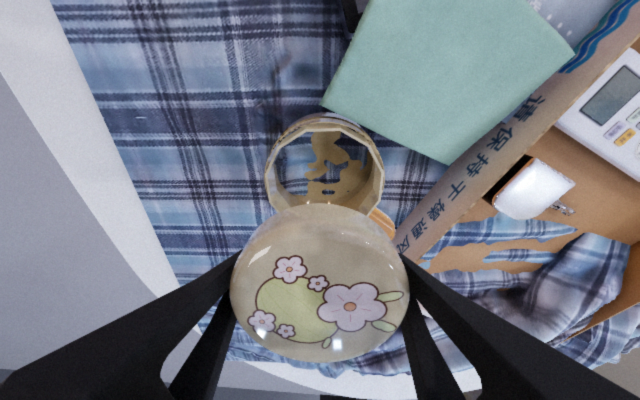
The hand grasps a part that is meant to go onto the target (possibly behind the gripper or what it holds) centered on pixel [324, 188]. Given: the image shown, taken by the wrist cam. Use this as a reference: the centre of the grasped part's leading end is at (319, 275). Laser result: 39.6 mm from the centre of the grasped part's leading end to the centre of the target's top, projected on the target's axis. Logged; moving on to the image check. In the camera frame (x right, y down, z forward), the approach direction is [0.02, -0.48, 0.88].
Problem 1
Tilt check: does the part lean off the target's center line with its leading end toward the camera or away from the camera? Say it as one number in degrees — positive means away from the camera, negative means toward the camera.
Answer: 7

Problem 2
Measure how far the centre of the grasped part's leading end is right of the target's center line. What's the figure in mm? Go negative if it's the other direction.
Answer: -1.5

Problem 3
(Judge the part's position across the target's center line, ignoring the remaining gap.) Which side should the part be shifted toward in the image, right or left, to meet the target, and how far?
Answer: Right, 1.5 mm

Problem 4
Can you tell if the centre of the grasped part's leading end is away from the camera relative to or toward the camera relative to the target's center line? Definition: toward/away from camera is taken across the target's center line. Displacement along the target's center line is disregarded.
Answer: away

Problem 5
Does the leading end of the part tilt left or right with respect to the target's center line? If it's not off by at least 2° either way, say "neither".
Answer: neither
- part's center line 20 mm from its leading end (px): (318, 309)
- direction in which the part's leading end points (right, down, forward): [0.01, -0.37, 0.93]
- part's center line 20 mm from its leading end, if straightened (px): (318, 314)
